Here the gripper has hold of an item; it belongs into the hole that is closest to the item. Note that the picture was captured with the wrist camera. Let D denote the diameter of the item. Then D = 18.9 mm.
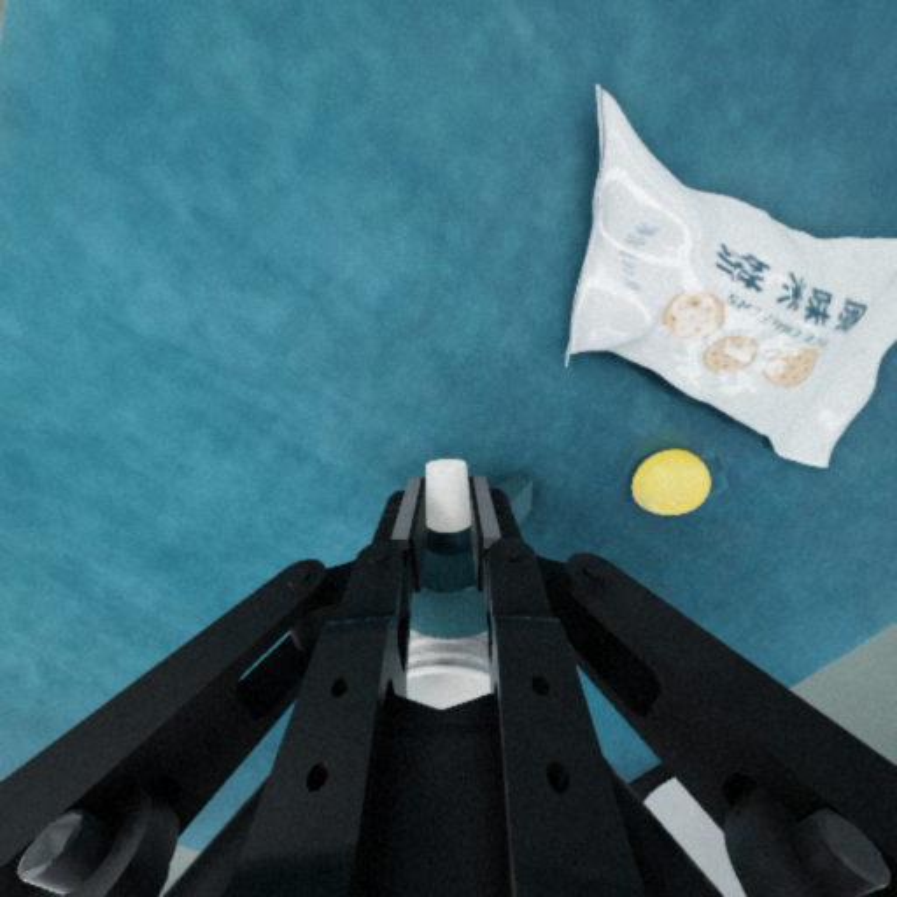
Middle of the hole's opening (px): (449, 537)
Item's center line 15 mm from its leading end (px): (447, 486)
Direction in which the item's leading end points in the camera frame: [0.05, 0.98, 0.19]
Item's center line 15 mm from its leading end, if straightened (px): (446, 488)
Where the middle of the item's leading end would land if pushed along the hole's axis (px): (450, 552)

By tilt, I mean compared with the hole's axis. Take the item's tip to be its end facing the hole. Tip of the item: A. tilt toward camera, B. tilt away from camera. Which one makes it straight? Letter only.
B

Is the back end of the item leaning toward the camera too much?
No

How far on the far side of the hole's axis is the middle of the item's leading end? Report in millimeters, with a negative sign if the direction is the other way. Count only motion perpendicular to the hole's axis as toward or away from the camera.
-10.6
